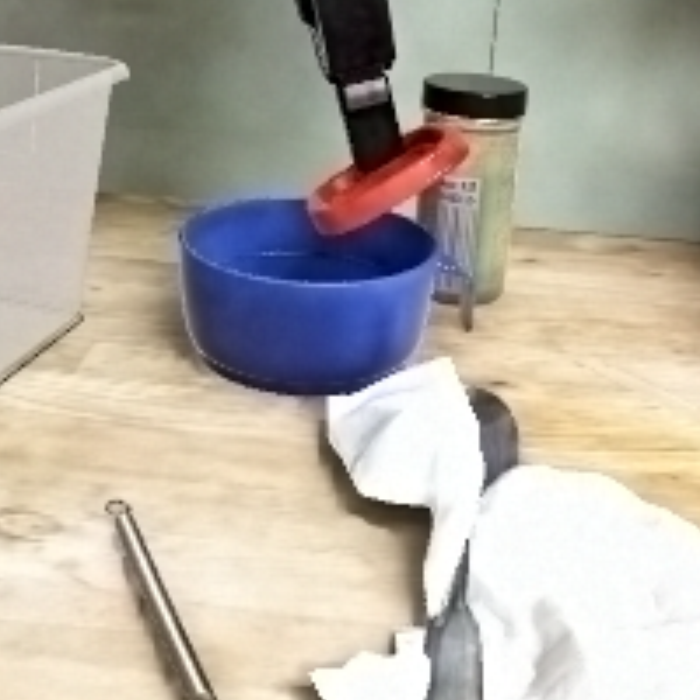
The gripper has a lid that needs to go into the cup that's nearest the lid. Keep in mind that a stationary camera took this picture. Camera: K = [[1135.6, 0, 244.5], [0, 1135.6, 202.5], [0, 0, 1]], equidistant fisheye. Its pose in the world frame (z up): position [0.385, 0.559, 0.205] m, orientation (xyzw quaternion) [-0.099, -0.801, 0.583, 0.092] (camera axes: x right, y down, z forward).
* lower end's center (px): (387, 188)
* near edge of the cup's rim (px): (301, 281)
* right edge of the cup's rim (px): (434, 243)
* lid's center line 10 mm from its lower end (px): (375, 166)
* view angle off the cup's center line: 71°
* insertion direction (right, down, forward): [-0.03, 0.95, 0.30]
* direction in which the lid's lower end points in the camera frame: [0.51, 0.84, 0.16]
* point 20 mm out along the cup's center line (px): (311, 189)
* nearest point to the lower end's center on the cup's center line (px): (312, 179)
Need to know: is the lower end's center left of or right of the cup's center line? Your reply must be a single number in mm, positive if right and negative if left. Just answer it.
31
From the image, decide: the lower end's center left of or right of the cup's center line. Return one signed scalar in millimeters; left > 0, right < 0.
-31
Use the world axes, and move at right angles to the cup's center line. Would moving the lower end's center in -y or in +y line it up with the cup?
-y
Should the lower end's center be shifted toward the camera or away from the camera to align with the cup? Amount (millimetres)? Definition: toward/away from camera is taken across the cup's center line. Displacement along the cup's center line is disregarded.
Unclear from this view: somewhere between 1 mm toward and 17 mm away. I'd look again from closer, or from another side.
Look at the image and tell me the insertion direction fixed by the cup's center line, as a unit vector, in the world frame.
[0.00, 0.00, -1.00]
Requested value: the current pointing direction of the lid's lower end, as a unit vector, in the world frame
[-0.49, 0.24, -0.84]
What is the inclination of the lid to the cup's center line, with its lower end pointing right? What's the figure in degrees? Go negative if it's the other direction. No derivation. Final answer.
33
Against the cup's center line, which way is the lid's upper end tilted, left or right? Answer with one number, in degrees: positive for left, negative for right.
33
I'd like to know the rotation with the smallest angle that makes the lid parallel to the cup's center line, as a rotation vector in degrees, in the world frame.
[-15, -30, 0]
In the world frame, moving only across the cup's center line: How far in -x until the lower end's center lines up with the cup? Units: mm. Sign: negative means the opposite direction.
-26
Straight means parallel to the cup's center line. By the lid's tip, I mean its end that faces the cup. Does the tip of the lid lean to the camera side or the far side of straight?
It leans to the camera side, by 3°.
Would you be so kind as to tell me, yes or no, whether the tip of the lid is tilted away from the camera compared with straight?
No
